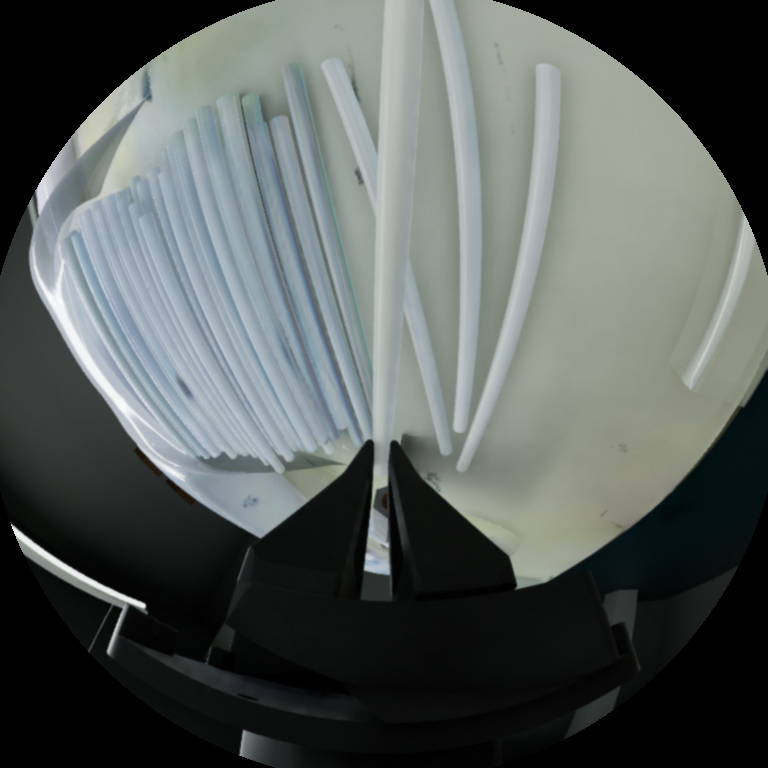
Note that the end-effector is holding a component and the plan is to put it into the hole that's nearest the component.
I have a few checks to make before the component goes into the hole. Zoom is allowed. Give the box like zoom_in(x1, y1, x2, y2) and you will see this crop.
zoom_in(330, 430, 440, 540)
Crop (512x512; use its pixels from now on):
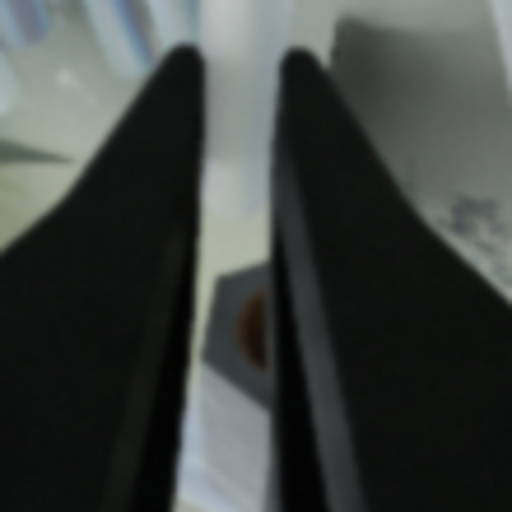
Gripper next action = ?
Shift the component 7 mm right and 6 mm to the near side. Then push it straight in.
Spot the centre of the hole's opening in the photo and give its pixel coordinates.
(288, 330)
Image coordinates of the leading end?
(234, 187)
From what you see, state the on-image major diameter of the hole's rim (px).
96 px
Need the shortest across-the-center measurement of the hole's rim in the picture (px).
85 px
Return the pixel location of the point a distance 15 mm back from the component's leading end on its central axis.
(238, 114)
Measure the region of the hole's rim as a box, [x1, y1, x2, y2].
[241, 287, 336, 374]
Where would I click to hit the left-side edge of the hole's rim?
(240, 327)
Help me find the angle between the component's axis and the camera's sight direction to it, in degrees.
27.7 degrees
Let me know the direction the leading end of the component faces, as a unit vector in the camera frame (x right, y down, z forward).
[-0.04, 0.71, 0.70]
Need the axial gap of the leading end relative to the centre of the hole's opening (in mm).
26 mm
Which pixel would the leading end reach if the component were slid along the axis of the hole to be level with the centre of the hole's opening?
(232, 285)
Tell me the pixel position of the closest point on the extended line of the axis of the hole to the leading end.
(300, 238)
